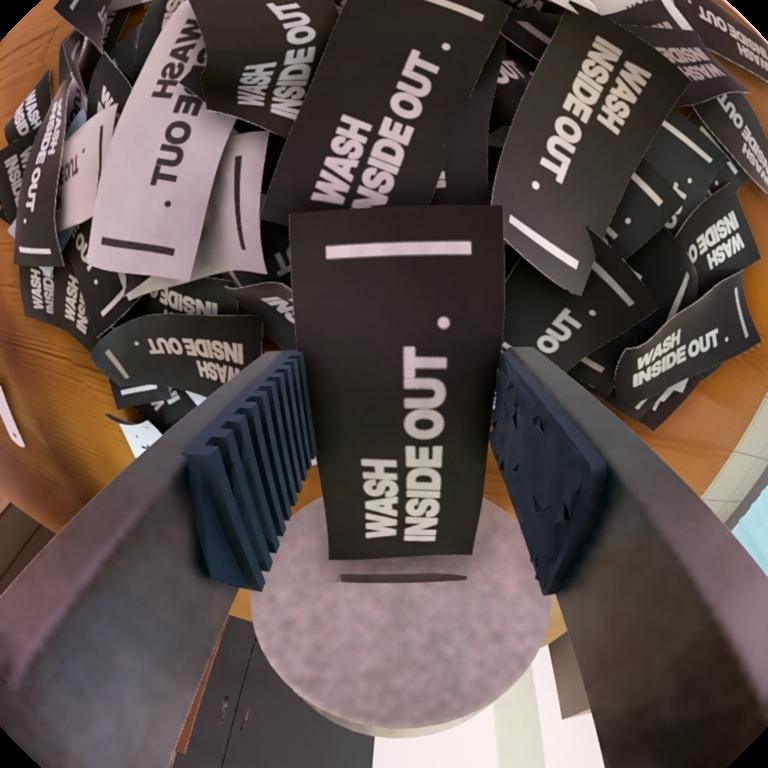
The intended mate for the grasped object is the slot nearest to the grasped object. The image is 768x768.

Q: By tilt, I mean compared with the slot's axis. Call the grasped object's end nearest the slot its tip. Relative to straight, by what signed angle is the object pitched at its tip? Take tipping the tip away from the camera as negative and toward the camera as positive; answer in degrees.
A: +7°
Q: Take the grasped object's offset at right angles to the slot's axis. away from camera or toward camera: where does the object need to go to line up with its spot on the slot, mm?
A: away from camera, 2 mm
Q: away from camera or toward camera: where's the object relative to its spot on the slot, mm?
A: toward camera, 2 mm
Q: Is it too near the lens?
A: Yes
